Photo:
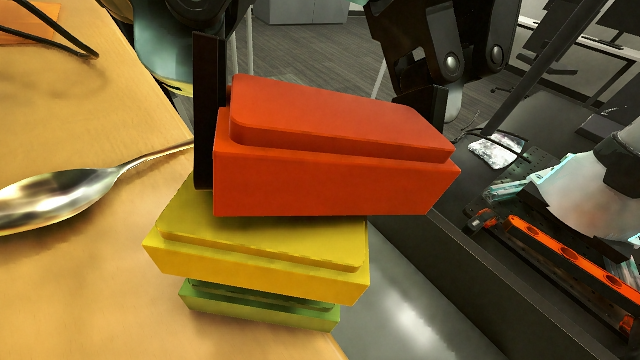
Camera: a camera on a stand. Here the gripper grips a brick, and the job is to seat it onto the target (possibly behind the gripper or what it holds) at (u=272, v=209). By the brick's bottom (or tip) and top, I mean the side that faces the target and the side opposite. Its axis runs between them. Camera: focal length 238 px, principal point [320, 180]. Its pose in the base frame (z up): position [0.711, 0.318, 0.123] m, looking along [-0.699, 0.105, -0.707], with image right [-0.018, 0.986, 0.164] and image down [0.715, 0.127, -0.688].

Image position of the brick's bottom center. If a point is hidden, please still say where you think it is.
[323, 178]
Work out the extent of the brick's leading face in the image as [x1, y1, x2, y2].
[213, 141, 425, 217]
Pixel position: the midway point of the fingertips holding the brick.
[321, 207]
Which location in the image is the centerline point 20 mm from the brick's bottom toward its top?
[344, 124]
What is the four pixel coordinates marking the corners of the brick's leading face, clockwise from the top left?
[220, 141], [384, 156], [425, 215], [213, 217]
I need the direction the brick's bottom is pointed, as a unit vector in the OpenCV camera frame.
[-0.27, 0.74, 0.62]
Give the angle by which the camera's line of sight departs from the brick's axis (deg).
52°
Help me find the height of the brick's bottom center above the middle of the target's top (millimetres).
5.7 mm
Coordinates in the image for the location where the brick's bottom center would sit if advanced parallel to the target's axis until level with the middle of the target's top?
[320, 189]
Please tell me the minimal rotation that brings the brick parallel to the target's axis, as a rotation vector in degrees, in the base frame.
[6, 6, 0]
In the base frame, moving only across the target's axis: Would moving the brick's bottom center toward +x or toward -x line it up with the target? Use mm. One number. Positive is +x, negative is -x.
10.5
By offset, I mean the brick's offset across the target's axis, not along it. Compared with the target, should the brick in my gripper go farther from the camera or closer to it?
It should go closer to the camera.
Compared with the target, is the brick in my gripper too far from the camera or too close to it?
It's too far from the camera.
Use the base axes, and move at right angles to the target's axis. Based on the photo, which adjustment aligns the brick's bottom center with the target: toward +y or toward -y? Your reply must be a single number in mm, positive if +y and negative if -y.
-14.9
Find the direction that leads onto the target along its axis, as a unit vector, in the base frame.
[0.00, 0.00, -1.00]
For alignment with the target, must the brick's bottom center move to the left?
Yes
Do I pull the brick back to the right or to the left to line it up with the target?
left
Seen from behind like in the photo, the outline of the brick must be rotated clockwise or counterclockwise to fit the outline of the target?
clockwise
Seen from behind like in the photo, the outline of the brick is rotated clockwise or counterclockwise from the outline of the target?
counterclockwise
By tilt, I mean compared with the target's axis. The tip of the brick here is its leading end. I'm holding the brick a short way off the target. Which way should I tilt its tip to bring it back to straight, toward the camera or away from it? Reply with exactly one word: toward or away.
away
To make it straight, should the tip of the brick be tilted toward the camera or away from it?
The tip should be tilted 6° away from the camera.
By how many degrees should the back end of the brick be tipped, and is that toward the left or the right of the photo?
6°, toward the left.
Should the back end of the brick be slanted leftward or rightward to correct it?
It should be slanted leftward.
